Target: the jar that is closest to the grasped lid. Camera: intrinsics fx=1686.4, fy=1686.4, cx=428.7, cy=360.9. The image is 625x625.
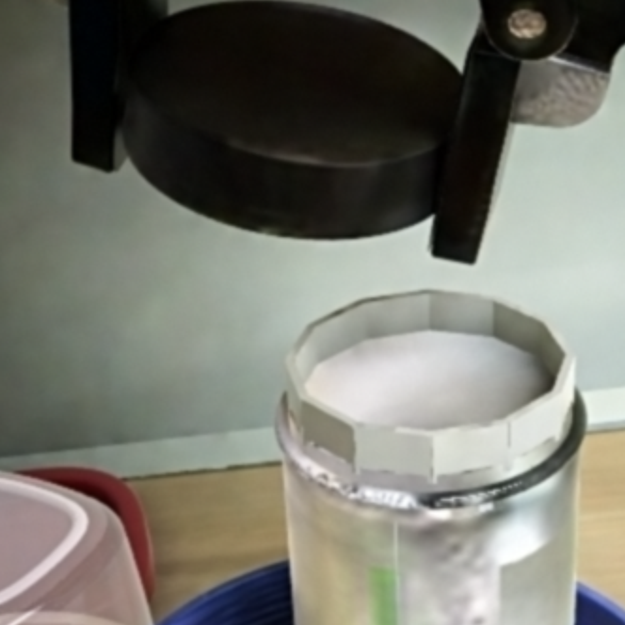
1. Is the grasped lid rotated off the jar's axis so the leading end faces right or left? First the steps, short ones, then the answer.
Leading end at [293, 148]
10 mm back along its center line: [301, 87]
If it were straight, that would be at [289, 84]
The difference has a component of 12.2 px right
At about 6.93 px/mm, that's 12.2 / 6.93 = 1.8 mm
Its rear end leans asin(1.8 / 10) = 10° that way, so its leading end points left
Answer: left
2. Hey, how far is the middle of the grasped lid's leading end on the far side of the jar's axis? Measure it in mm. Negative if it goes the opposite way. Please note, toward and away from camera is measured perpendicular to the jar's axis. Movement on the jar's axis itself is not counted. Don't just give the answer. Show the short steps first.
Leading end at [293, 148], jar at [430, 357]
Gap along the axis ≈ 31.1 mm
Pushed straight on, it lands at [305, 331]
Its miss has a component of 31.7 px farther from the camera
Scale that way ≈ 3.2 px/mm
Offset = 31.7 / 3.2 = 9.9 mm
Answer: 9.9
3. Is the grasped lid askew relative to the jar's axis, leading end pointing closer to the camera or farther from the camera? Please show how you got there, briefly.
If it were straight, the grasped lid would be seen about 67° from end-on
It's seen about 61° from end-on
Its rear end leans 67 - 61 = 6° closer to the camera, so its leading end points farther from the camera
Answer: farther
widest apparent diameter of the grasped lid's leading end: 340 px
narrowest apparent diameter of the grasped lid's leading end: 167 px
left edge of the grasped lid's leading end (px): [121, 128]
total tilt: 12°
